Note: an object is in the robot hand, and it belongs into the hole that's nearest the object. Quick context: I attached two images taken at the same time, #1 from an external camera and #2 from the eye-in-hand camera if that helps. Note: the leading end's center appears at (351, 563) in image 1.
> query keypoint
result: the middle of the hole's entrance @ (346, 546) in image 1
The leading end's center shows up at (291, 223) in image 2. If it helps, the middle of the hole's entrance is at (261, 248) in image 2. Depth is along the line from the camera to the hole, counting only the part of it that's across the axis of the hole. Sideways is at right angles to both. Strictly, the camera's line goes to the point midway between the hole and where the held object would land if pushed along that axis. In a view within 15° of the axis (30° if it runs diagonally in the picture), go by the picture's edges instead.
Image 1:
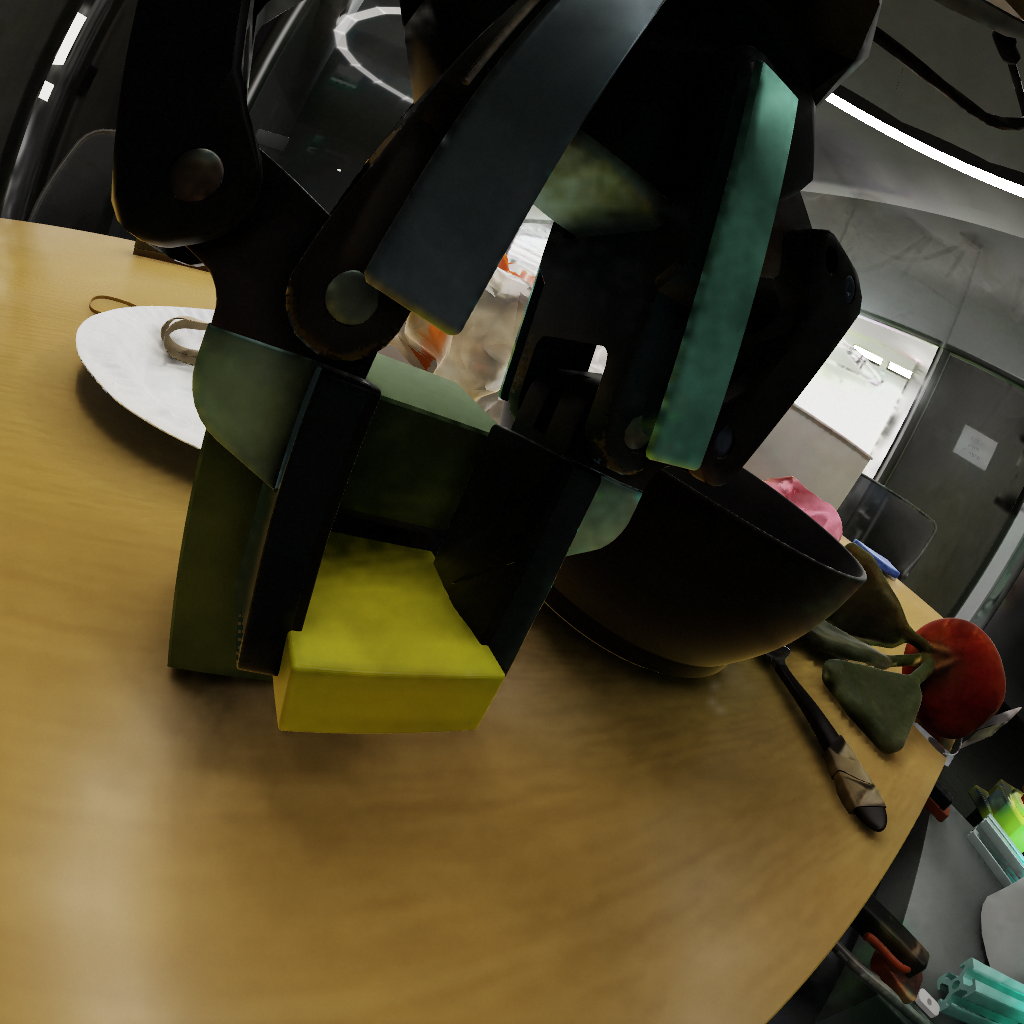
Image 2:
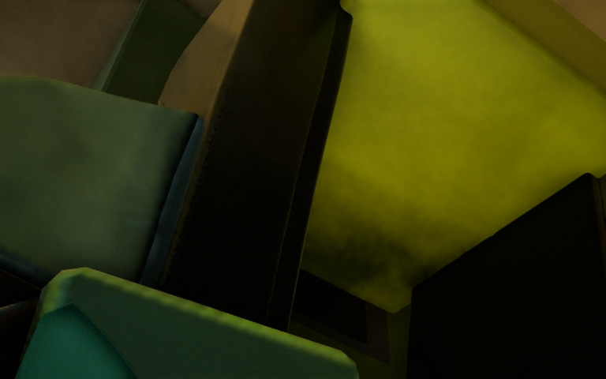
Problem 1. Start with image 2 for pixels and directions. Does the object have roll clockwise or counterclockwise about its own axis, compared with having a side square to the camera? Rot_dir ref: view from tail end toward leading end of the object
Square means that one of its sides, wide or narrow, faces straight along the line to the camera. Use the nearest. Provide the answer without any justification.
counterclockwise

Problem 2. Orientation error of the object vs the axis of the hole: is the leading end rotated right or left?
left

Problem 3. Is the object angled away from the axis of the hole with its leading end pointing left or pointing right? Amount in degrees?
left, 3°

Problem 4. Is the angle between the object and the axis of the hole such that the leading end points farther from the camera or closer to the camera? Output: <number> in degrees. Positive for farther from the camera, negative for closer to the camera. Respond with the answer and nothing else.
3

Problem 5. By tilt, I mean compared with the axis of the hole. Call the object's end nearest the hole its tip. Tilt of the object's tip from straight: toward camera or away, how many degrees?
Away, 3°

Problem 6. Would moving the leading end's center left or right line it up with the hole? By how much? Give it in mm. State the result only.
left, 0.4 mm

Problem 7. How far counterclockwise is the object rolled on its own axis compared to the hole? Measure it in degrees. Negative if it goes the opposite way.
1

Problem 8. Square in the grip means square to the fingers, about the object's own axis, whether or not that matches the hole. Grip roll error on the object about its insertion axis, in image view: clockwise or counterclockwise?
counterclockwise

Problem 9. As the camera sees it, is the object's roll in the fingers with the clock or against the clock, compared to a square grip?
against the clock
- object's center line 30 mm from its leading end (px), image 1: (392, 691)
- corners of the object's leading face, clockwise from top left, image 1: (280, 519), (433, 549), (412, 599), (266, 576)
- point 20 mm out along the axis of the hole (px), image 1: (367, 623)
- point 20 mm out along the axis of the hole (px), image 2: (376, 131)
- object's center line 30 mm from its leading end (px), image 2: (505, 29)
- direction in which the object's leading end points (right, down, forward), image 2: [-0.59, 0.55, 0.59]
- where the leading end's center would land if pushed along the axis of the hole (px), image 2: (263, 252)
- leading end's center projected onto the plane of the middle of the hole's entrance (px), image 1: (346, 545)

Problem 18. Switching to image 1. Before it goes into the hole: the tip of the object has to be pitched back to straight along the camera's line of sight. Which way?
Toward the lens

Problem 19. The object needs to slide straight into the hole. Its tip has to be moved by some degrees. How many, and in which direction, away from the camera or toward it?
4 degrees, toward the camera.

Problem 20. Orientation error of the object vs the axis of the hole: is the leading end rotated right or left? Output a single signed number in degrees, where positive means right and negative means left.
-1
